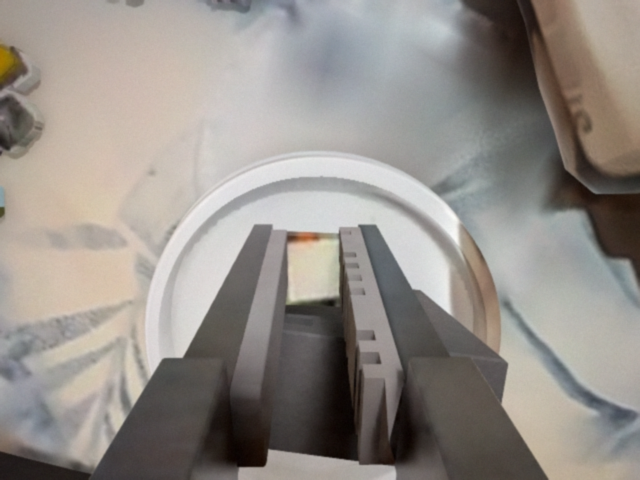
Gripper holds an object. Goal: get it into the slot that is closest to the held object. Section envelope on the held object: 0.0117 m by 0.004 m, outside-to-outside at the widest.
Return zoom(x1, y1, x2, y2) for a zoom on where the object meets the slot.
zoom(200, 190, 380, 370)
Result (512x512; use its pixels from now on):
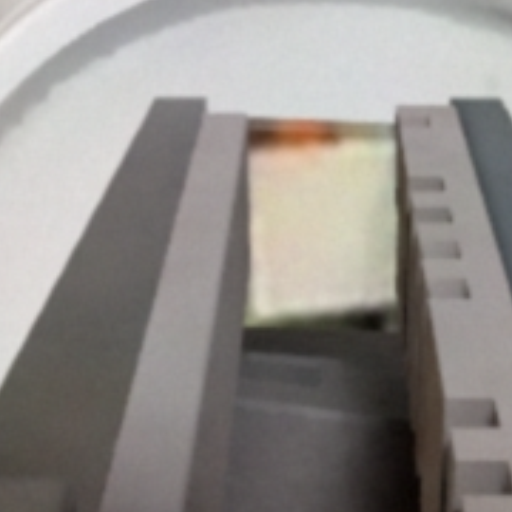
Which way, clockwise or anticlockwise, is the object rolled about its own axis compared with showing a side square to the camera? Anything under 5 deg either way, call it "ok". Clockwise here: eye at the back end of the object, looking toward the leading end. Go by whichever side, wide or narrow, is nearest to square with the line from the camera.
ok
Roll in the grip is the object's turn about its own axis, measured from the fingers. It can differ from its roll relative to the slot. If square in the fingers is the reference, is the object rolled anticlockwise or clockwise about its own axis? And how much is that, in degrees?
0 deg
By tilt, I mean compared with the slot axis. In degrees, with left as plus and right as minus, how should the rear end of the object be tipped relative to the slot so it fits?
-5°
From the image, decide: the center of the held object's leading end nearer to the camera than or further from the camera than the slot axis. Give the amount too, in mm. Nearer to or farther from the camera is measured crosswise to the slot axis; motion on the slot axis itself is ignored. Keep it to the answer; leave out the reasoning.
2.6 mm further
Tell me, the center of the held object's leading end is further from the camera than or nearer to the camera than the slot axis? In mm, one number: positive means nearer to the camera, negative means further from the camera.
-2.6
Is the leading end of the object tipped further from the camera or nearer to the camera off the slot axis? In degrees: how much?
9 deg further
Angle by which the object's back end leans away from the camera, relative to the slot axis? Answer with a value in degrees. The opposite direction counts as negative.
-9
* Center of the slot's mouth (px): (231, 366)
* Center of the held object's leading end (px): (322, 318)
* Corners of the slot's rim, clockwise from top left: (149, 346), (321, 369), (319, 387), (137, 363)
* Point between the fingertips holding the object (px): (328, 180)
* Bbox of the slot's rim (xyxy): [137, 346, 321, 387]
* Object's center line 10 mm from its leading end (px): (329, 184)
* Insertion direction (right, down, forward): [-0.13, 0.99, 0.07]
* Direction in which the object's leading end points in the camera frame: [-0.05, 0.97, 0.23]
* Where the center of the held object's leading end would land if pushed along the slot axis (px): (316, 367)
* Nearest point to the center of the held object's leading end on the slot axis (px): (238, 315)
